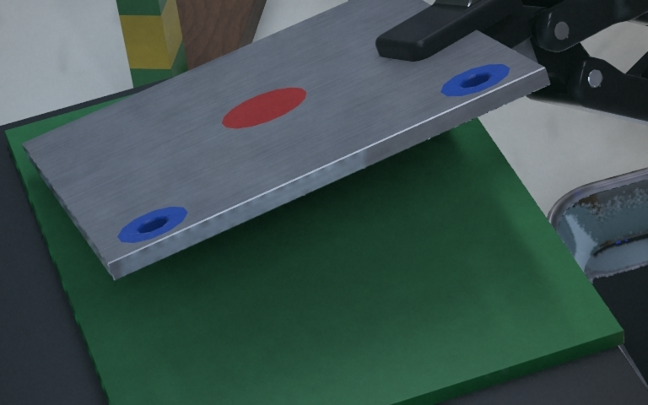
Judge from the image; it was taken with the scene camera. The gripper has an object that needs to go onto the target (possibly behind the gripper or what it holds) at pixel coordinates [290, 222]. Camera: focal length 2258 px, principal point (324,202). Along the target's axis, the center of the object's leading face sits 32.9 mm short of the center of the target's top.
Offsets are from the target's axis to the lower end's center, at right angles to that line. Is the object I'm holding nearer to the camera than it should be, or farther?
It's farther than it should be.

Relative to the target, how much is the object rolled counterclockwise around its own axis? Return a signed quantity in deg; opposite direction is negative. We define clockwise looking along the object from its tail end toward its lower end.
3.2

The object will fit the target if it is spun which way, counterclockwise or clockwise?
clockwise

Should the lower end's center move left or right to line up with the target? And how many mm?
1.3 mm right

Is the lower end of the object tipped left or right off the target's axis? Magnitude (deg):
11.4° right

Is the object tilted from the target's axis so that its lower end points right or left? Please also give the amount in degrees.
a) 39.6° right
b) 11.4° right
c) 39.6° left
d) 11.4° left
b

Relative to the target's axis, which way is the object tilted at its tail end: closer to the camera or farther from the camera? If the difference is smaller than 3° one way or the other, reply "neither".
farther

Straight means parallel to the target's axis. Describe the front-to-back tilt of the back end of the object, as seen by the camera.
Leaning away from the camera

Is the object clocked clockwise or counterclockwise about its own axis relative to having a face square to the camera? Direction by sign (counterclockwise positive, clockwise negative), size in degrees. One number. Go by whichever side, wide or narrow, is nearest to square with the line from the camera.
10.0
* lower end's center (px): (270,124)
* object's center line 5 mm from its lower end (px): (264,107)
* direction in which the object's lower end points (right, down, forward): [0.33, 0.87, 0.36]
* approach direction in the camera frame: [0.11, 0.77, 0.63]
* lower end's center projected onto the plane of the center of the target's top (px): (284,217)
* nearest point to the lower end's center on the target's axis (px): (276,129)
